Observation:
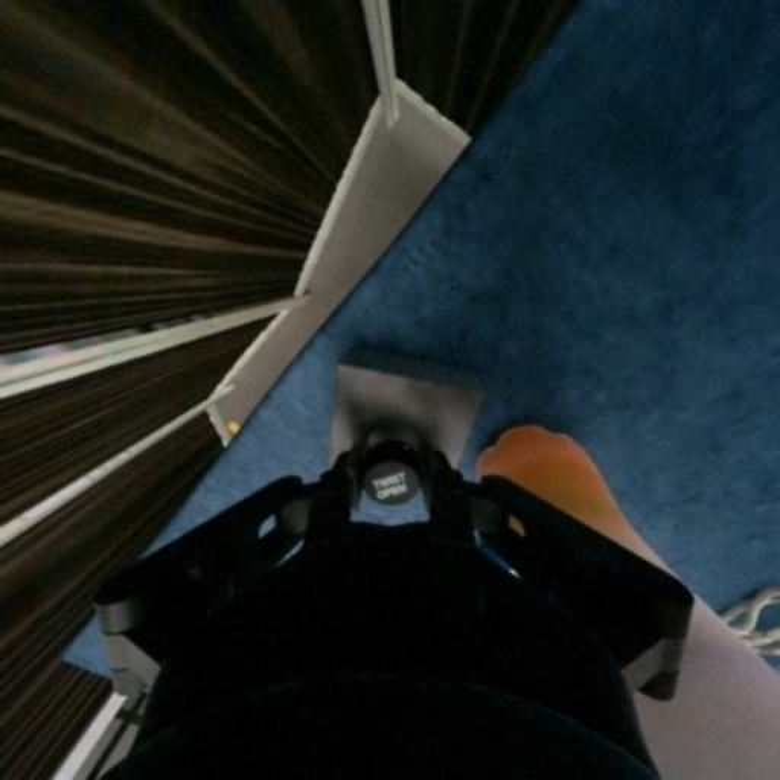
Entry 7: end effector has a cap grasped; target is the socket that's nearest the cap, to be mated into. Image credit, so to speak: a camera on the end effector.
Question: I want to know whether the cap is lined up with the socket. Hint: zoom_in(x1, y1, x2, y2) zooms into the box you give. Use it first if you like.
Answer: zoom_in(320, 400, 480, 560)
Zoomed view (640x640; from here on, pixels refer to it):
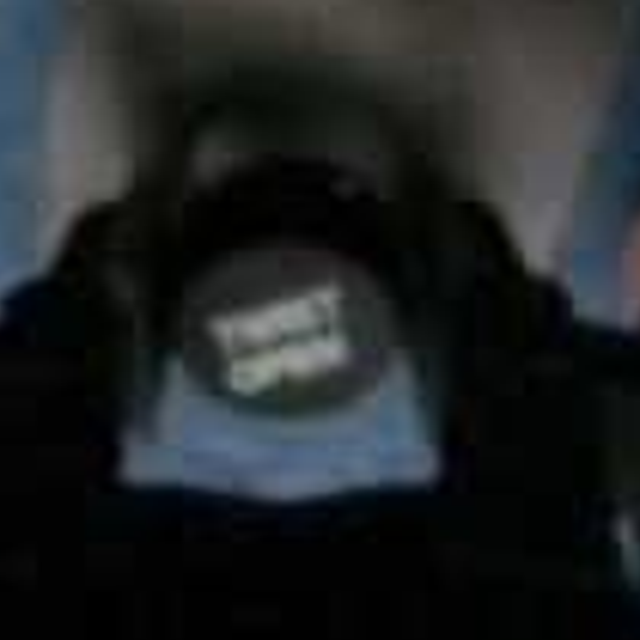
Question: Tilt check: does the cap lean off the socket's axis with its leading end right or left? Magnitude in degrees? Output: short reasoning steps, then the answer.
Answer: Leading end at (289, 252)
10 mm back along its center line: (288, 299)
If it were straight, that would be at (283, 302)
The difference has a component of 5.1 px right
At about 7.33 px/mm, that's 5.1 / 7.33 = 0.7 mm
Its back end leans asin(0.7 / 10) = 4° that way, so its leading end points left
Final answer: Left, 4 degrees
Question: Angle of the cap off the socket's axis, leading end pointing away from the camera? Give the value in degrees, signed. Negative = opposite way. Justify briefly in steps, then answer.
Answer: If it were straight, the cap would be seen about 42° from end-on
It's seen about 39° from end-on
Its back end leans 42 - 39 = 3° towards the camera, so its leading end points away from the camera
Final answer: 3
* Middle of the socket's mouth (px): (294, 196)
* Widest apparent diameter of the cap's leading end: 225 px
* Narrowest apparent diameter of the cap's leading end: 183 px
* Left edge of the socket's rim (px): (182, 182)
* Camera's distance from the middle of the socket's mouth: 16.4 cm
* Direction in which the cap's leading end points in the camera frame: [0.01, -0.38, 0.92]
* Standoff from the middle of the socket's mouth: 12.6 mm
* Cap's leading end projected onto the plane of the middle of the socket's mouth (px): (295, 197)
